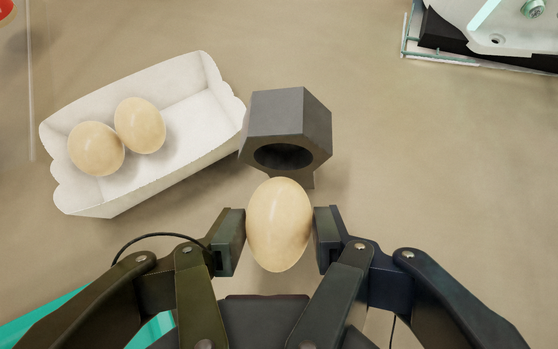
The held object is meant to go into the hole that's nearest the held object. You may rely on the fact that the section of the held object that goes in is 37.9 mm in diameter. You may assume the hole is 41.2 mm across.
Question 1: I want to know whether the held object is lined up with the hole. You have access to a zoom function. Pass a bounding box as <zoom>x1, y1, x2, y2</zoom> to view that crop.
<zoom>160, 110, 380, 330</zoom>
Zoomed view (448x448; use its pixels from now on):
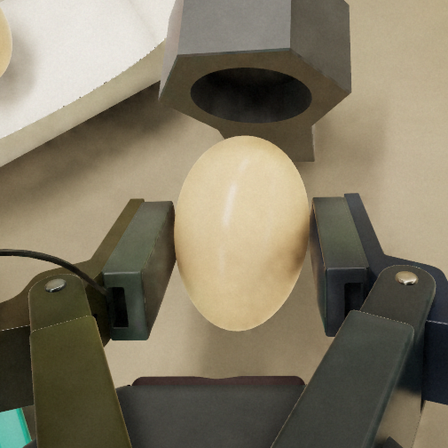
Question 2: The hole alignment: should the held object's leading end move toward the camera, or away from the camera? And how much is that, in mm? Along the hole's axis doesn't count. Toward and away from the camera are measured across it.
0 mm
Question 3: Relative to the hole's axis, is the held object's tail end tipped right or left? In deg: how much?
Left, 1°
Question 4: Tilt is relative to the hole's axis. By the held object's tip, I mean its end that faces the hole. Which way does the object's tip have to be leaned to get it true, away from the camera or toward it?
Away
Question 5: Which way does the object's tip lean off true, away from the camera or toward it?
Toward
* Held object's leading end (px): (248,137)
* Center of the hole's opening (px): (250,98)
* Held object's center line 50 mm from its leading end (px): (236,296)
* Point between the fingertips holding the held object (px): (244,219)
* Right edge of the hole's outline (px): (311,101)
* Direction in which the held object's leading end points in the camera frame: [0.08, -0.96, 0.26]
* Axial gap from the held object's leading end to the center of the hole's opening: 14 mm
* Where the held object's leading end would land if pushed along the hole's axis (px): (251,98)
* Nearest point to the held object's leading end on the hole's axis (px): (248,137)
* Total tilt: 8°
